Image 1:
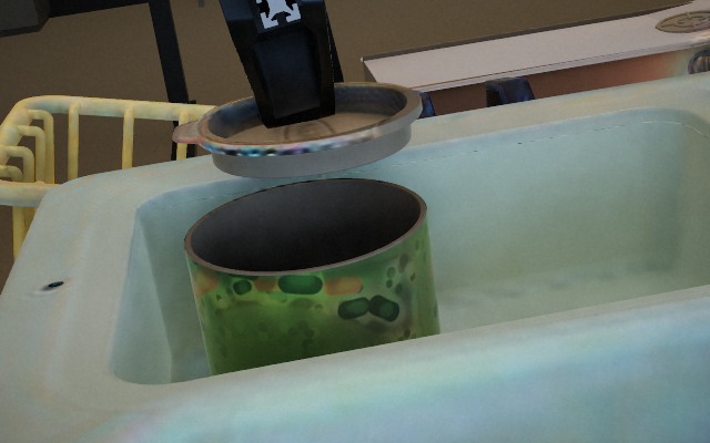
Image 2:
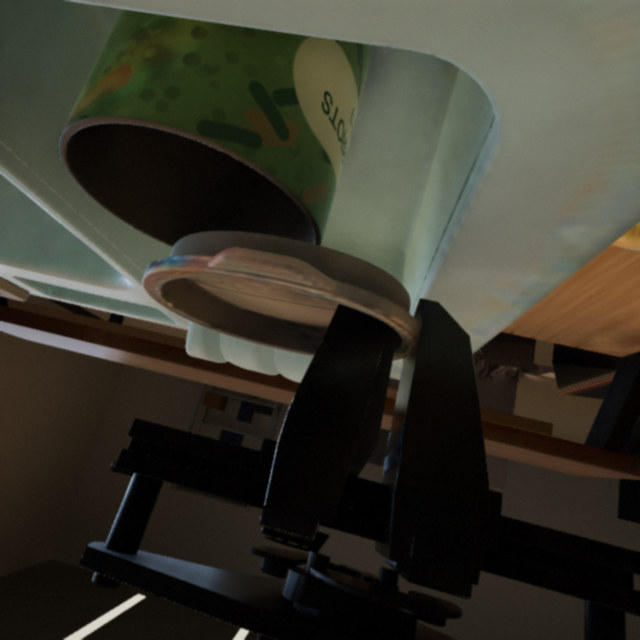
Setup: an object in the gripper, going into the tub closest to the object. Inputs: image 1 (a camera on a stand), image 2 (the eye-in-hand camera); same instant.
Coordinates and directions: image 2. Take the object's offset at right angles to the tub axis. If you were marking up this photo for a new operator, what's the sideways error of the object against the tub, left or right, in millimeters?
Right, 26.6 mm
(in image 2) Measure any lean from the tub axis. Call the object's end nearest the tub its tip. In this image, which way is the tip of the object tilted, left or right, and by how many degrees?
Left, 2 degrees
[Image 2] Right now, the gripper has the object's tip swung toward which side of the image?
Left
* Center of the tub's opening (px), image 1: [305, 221]
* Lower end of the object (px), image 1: [309, 145]
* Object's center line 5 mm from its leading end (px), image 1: [307, 128]
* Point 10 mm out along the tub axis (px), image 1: [299, 184]
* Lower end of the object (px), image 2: [291, 286]
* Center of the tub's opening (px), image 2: [197, 213]
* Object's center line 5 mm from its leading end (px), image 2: [286, 305]
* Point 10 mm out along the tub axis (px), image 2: [183, 249]
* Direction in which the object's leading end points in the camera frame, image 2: [0.21, -0.94, 0.26]
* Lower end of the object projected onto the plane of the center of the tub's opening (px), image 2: [303, 244]
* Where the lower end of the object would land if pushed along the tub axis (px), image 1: [315, 184]
